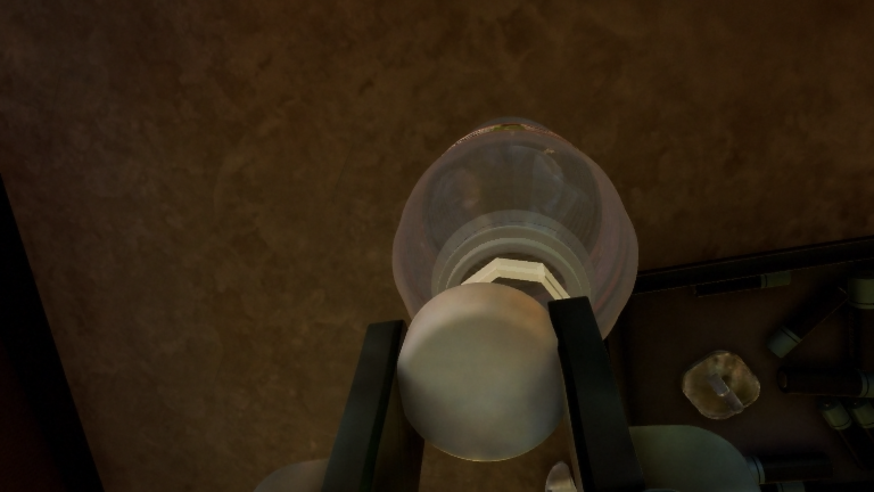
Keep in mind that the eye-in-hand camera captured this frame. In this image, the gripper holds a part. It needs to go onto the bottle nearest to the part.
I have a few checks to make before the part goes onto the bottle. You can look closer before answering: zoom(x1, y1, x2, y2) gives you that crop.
zoom(360, 162, 690, 492)
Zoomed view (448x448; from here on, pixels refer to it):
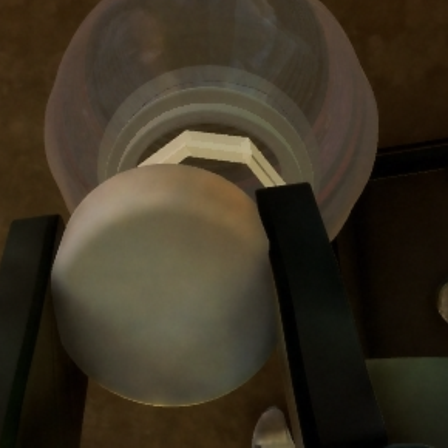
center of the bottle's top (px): [207, 223]
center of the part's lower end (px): [167, 266]
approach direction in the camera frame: [0.12, -0.27, 0.96]
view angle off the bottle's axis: 24°
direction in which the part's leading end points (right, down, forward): [0.10, -0.24, 0.96]
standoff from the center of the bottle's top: 7.3 mm
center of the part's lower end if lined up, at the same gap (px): [208, 247]
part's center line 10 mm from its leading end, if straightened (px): [164, 307]
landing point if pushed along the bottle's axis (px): [170, 241]
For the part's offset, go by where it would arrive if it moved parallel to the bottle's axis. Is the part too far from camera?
Yes
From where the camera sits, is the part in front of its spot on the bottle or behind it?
behind
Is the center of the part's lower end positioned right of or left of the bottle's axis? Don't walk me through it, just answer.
left
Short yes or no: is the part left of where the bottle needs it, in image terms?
Yes
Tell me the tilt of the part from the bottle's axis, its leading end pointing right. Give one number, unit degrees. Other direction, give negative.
-1
